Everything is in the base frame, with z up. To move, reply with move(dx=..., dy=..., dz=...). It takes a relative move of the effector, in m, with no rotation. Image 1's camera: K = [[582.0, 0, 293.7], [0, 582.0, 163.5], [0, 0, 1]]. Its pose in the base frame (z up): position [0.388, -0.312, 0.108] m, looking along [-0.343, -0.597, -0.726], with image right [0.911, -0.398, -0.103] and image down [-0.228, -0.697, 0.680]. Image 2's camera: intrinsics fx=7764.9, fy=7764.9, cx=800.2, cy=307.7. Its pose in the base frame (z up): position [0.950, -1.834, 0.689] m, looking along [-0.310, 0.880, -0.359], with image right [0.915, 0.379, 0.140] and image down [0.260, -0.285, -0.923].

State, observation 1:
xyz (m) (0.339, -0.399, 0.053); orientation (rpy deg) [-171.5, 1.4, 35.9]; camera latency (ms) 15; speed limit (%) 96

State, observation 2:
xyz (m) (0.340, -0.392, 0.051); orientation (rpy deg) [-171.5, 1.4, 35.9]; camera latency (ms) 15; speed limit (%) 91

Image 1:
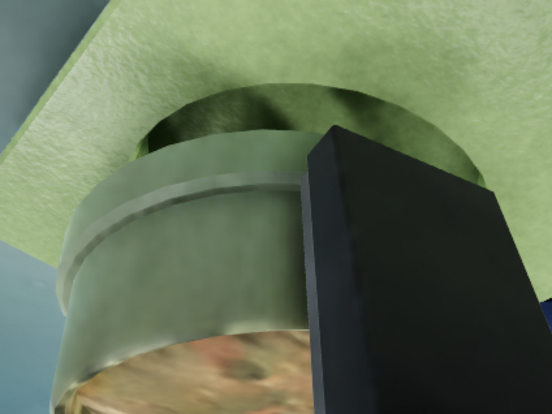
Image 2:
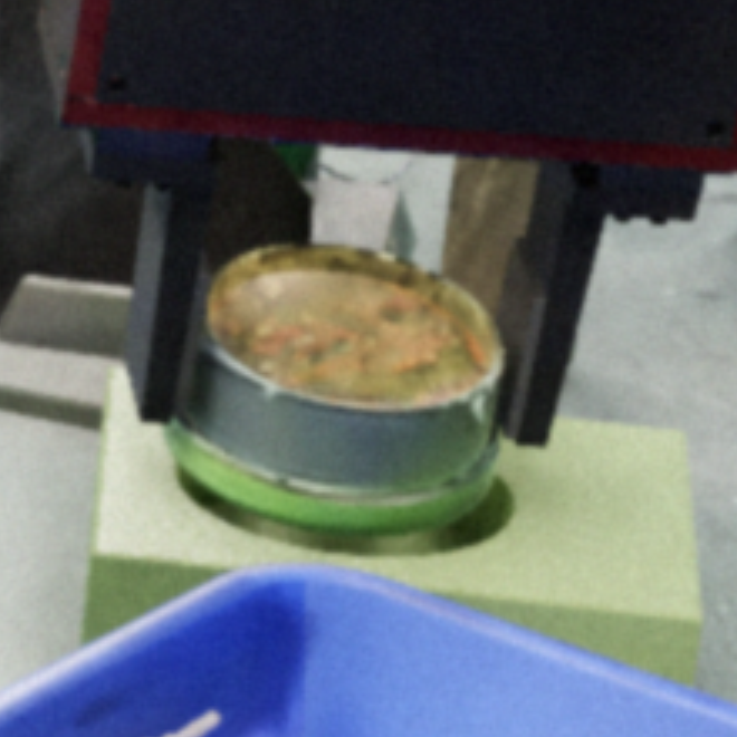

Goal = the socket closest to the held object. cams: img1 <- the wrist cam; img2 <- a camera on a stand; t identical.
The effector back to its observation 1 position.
move(dx=-0.001, dy=-0.007, dz=0.002)
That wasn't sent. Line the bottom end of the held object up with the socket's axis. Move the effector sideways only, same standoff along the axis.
move(dx=0.007, dy=-0.002, dz=0.000)
